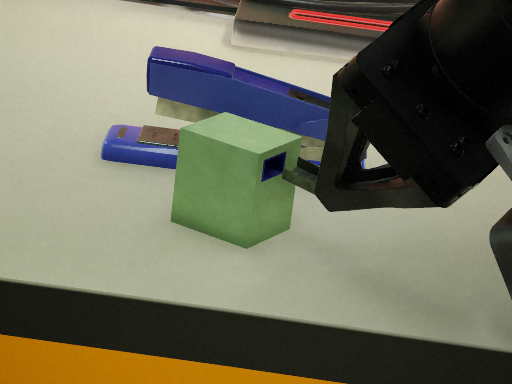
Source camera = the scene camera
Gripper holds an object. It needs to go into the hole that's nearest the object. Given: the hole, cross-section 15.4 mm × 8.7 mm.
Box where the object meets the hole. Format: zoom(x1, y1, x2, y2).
zoom(240, 120, 340, 220)
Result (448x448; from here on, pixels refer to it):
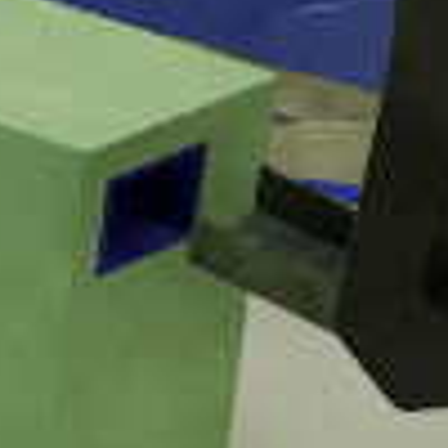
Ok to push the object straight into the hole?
Not yet. Tilt the object's tail end 7° up in the image and 5° toward the camera, pivoting on its leading end. Turn it 13° clockwise, as seen from its tail end. Shift the object 1.9 mm down in the image and 2.1 mm toward the camera. Then push it straight in.
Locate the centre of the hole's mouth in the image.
x=151, y=208
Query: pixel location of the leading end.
x=225, y=212
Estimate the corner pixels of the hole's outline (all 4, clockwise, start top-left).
x=113, y=184, x=200, y=149, x=189, y=232, x=102, y=268
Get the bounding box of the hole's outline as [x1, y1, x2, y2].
[102, 149, 200, 268]
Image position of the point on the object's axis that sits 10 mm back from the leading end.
x=311, y=255
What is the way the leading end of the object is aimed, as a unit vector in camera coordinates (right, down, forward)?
[-0.82, -0.41, 0.40]
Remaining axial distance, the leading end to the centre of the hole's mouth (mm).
6.7 mm
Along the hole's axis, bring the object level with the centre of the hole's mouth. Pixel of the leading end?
x=167, y=193
